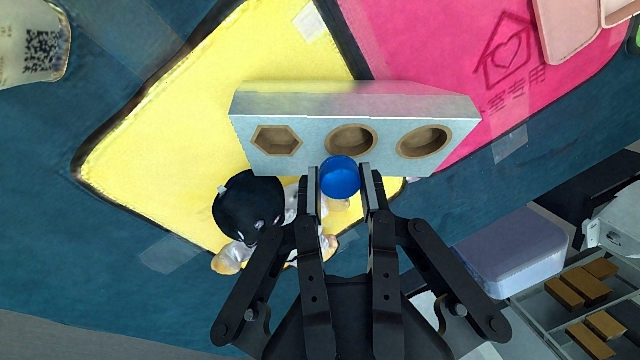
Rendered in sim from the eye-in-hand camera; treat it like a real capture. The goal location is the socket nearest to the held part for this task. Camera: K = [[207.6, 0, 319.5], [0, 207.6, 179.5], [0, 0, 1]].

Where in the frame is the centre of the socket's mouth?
(350, 142)
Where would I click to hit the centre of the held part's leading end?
(338, 170)
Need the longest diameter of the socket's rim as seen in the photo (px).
45
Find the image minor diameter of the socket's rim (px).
29
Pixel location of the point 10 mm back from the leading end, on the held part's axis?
(339, 179)
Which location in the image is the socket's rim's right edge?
(373, 140)
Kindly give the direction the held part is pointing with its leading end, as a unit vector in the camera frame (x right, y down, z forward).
[0.02, -0.65, 0.76]
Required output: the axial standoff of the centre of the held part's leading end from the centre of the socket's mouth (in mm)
19.8
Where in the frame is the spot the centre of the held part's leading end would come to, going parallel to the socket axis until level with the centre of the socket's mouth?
(337, 150)
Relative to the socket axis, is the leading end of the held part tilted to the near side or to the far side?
far side
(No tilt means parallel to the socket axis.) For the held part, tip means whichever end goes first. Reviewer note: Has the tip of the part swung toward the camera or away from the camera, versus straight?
The tip has swung 19° away from the camera.
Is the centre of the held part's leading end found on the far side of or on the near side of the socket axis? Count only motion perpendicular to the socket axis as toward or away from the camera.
far side
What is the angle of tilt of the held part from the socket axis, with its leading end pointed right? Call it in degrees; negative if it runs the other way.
-1
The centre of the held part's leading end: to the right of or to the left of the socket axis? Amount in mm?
11.2 mm left
